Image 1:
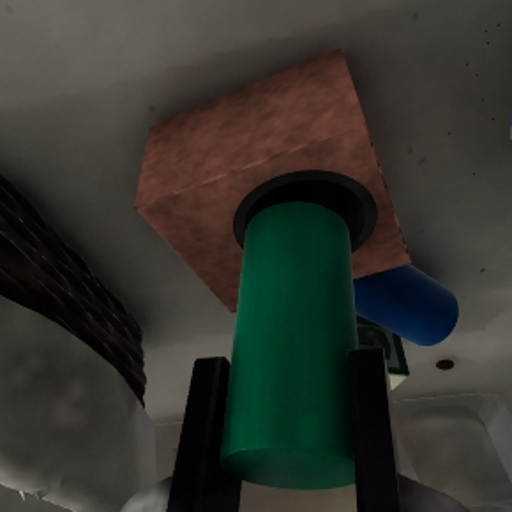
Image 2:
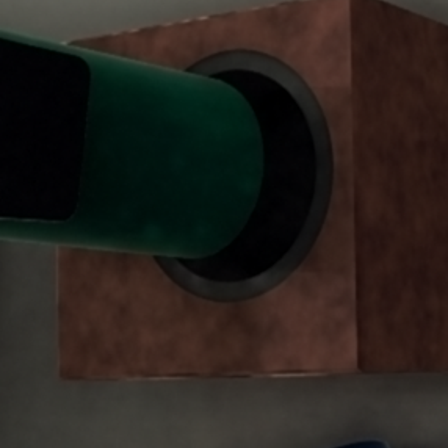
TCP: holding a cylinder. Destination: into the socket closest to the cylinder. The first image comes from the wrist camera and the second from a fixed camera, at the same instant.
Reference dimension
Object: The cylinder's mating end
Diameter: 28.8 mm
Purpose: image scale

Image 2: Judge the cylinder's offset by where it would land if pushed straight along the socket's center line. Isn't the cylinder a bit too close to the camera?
No

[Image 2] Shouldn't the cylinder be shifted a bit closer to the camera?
Yes

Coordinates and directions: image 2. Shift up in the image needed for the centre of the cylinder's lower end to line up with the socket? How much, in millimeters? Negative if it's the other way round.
-0.3

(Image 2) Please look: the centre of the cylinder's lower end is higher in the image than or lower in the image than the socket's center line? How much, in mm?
Higher, 0.3 mm

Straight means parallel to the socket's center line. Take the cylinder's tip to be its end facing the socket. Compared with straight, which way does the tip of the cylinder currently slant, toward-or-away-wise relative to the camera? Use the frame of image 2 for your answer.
Toward the camera

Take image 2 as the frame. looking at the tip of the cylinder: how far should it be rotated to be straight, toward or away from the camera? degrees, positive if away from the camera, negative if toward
+7°

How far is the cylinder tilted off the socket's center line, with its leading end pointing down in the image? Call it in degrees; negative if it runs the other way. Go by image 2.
0
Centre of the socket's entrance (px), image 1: (304, 225)
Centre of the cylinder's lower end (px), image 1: (297, 237)
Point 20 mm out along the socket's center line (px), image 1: (313, 282)
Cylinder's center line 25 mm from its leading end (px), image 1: (295, 315)
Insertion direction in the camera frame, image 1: [-0.04, -0.74, 0.67]
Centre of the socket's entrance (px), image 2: (229, 176)
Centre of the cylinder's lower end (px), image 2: (200, 168)
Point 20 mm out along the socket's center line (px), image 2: (144, 161)
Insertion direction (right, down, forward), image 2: [0.50, 0.02, 0.87]
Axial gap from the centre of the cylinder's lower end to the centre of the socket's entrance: 4.3 mm
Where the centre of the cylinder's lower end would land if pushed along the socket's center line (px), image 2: (217, 171)
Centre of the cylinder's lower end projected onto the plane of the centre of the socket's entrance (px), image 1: (295, 225)
